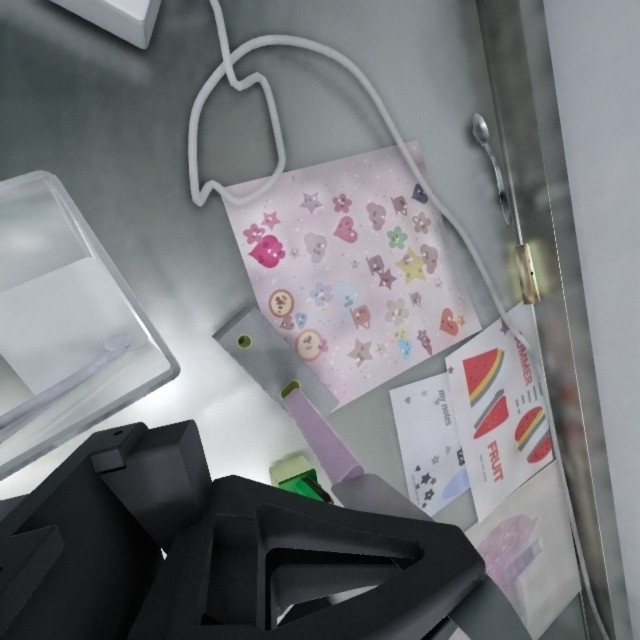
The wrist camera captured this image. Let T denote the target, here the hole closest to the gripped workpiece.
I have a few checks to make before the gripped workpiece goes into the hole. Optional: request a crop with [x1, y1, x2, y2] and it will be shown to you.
[240, 350, 340, 450]
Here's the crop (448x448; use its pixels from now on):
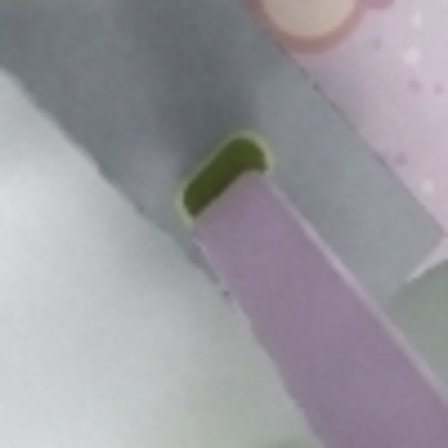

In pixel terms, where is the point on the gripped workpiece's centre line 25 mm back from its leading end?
(271, 262)

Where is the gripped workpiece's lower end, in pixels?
(231, 205)

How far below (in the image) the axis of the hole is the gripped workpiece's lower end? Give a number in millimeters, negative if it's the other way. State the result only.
3

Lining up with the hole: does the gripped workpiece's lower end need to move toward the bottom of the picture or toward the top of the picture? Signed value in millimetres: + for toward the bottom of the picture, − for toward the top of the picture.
-3

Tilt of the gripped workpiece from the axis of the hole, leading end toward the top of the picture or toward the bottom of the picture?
Up

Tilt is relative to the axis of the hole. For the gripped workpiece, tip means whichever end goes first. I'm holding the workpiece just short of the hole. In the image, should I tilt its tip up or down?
Down

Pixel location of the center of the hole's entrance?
(225, 181)

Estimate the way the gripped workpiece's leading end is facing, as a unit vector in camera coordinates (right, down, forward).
[-0.31, -0.11, 0.94]

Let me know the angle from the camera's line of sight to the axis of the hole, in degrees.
24

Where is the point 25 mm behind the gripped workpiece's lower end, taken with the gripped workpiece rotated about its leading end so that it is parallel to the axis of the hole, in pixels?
(290, 248)

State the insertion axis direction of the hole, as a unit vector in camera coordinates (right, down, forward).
[-0.42, -0.04, 0.91]

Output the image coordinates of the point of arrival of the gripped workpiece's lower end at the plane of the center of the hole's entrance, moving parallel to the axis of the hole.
(221, 198)

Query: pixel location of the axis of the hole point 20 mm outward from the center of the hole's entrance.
(270, 212)

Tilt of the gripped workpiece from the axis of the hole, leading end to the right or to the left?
Right

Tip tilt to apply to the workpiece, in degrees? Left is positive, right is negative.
+7°
